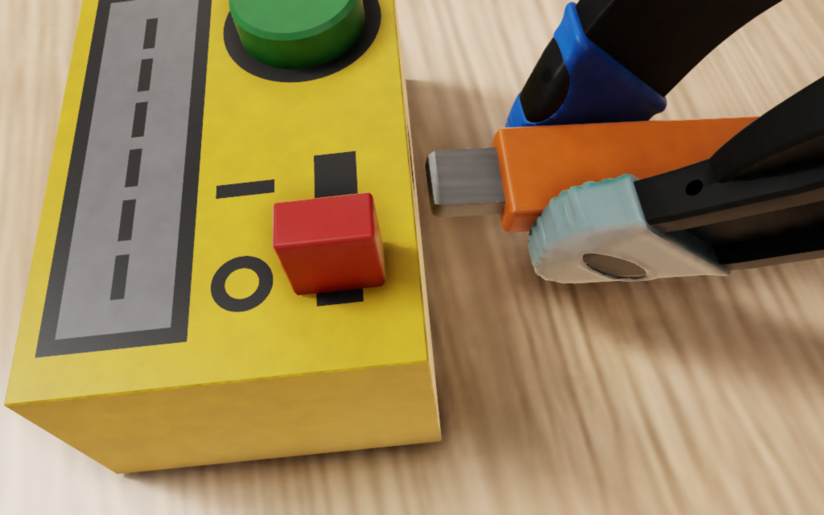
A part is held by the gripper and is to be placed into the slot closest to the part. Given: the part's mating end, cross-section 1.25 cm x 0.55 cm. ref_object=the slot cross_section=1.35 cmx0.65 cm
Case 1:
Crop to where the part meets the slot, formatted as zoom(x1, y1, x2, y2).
zoom(290, 30, 630, 370)
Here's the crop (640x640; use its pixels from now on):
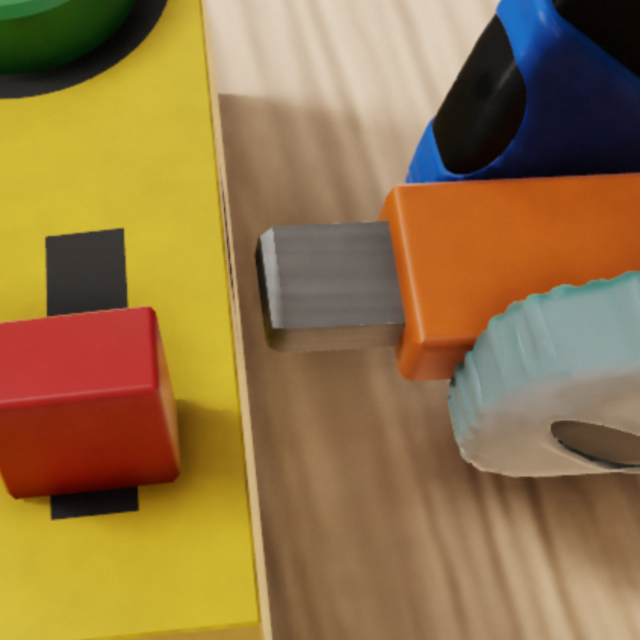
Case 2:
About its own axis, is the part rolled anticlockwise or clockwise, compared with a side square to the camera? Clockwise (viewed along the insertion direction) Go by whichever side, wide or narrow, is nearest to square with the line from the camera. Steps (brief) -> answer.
Across its leading end, its midline runs from (255, 238) to (268, 344)
Square to the camera, that would run from (258, 230) to (265, 349)
So it's rolled about 27° clockwise
Answer: clockwise
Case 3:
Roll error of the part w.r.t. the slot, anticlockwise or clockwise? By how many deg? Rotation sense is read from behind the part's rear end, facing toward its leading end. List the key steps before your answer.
Across its leading end, its midline runs from (255, 238) to (268, 344)
Matched to the slot, that would run from (254, 243) to (269, 339)
So it's rolled about 8° anticlockwise
Answer: anticlockwise, 8°
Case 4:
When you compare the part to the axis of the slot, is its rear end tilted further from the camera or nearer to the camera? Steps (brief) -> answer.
If it were straight, the part would be seen about 90° from end-on
It's seen about 99° from end-on
Its rear end leans 99 - 90 = 9° further from the camera, so its leading end points nearer to the camera
Answer: further
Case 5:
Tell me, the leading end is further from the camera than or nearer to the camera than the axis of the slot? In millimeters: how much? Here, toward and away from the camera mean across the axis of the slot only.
Hard to tell from this view: somewhere between 20.0 mm nearer and 8.0 mm further. A closer look or another angle would help.
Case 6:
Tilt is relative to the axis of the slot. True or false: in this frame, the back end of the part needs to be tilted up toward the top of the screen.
True
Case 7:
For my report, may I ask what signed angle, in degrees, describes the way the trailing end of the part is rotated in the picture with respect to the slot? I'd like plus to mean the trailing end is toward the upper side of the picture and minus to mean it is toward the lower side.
-3°
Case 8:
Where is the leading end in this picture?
(262, 290)
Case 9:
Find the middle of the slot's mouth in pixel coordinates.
(227, 237)
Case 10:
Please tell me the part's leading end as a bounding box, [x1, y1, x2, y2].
[252, 225, 272, 355]
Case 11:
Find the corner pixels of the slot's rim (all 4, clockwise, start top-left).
(219, 164), (225, 207), (235, 311), (229, 270)
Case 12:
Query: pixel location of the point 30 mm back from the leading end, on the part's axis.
(537, 275)
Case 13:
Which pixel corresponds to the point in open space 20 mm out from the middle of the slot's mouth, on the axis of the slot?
(405, 217)
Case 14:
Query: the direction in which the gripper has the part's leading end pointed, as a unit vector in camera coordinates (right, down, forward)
[-0.99, 0.07, -0.12]
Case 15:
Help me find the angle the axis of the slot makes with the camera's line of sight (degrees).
89°
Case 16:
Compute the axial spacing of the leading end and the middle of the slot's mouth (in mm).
3.2 mm
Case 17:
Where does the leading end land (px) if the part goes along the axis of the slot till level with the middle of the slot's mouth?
(231, 293)
